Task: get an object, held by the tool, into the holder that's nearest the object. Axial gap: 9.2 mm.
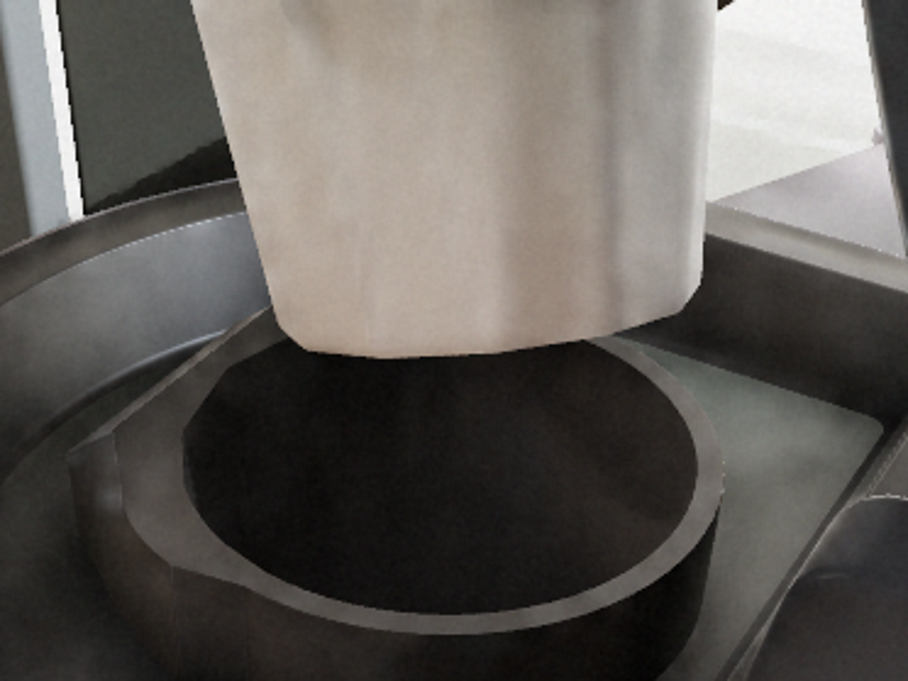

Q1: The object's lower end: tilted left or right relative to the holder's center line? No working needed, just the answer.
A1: Right

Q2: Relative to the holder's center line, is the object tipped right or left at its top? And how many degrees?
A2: Left, 8°

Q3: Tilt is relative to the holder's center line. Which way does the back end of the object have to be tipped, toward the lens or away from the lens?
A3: Toward the lens

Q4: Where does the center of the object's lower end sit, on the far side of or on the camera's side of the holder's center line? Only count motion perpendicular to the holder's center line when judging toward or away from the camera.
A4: Far side

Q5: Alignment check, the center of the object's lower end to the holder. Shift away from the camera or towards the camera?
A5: Towards
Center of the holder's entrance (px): x=441, y=448
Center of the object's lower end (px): x=490, y=314
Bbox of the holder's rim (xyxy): [185, 318, 695, 612]
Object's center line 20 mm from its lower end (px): x=467, y=77
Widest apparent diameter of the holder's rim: 510 px
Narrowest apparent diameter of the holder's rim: 292 px
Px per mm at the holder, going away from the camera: 6.4
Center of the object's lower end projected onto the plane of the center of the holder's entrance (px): x=485, y=402
